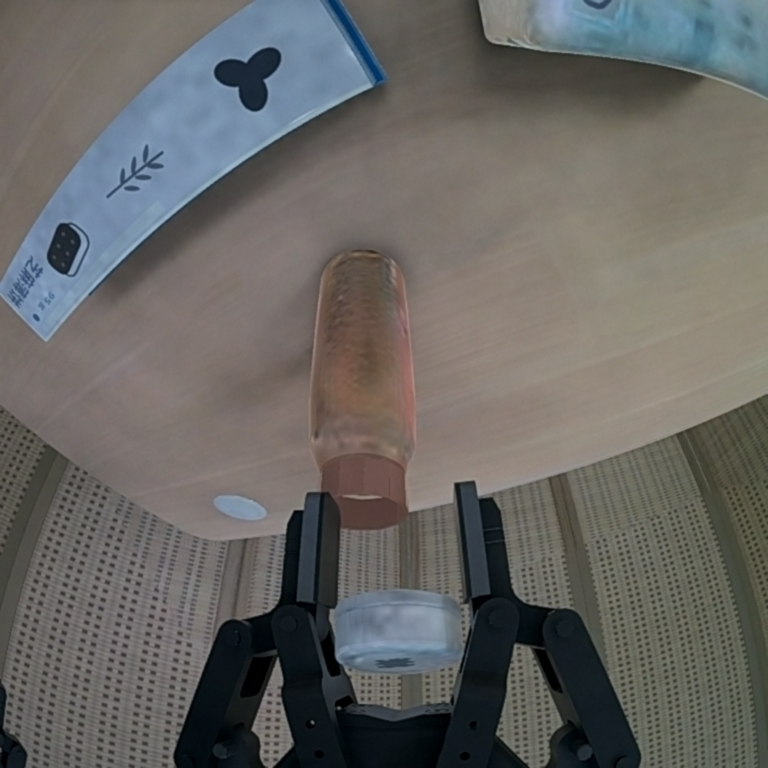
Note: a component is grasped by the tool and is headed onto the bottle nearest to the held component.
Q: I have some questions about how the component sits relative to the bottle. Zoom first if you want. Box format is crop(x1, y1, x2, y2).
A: crop(260, 450, 520, 710)
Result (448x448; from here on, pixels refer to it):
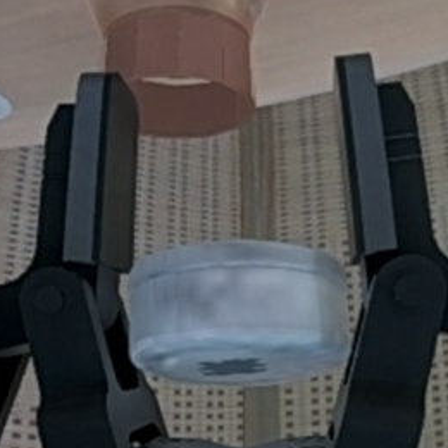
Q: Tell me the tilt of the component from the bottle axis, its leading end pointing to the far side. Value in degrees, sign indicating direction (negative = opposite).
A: 11
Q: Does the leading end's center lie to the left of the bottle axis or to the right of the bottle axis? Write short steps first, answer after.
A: Leading end at [237, 281], bottle at [175, 110]
Gap along the axis ≈ 38.1 mm
Pushed straight on, it lands at [235, 106]
Its miss has a component of 59.3 px right
Scale that way ≈ 4.68 px/mm
Offset = 59.3 / 4.68 = 12.7 mm
So: Right
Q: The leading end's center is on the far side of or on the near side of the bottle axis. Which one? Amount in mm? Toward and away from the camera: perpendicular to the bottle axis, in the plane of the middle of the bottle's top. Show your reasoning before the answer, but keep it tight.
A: Leading end at [237, 281], bottle at [175, 110]
Gap along the axis ≈ 38.1 mm
Pushed straight on, it lands at [235, 106]
Its miss has a component of 5.0 px to the near side
Scale that way ≈ 1.91 px/mm
Offset = 5.0 / 1.91 = 2.6 mm
So: 2.6 mm to the near side
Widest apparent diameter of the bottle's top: 161 px
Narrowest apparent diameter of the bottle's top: 65 px
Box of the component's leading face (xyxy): [128, 239, 345, 314]
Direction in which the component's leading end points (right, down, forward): [0.01, -0.58, 0.81]
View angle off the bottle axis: 66 degrees
